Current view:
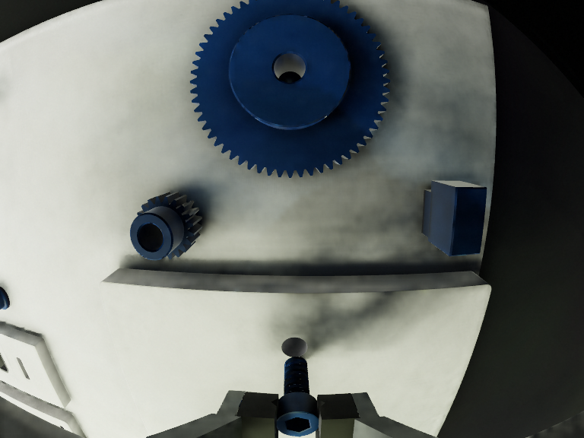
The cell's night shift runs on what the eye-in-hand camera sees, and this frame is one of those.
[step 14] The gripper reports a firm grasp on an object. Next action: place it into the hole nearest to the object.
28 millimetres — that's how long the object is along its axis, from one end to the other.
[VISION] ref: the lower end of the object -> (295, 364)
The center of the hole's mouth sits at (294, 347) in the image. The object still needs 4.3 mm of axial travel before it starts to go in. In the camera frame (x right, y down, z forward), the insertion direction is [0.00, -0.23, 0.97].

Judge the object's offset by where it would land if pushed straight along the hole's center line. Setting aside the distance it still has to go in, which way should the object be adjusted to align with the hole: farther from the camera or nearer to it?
Nearer
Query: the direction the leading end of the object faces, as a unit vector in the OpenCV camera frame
[-0.01, -0.23, 0.97]
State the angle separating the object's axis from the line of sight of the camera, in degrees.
41
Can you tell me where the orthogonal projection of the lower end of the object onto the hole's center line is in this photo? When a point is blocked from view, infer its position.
(294, 354)
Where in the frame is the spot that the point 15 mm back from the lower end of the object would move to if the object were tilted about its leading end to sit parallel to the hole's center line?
(296, 393)
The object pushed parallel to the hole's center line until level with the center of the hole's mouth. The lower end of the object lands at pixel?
(295, 356)
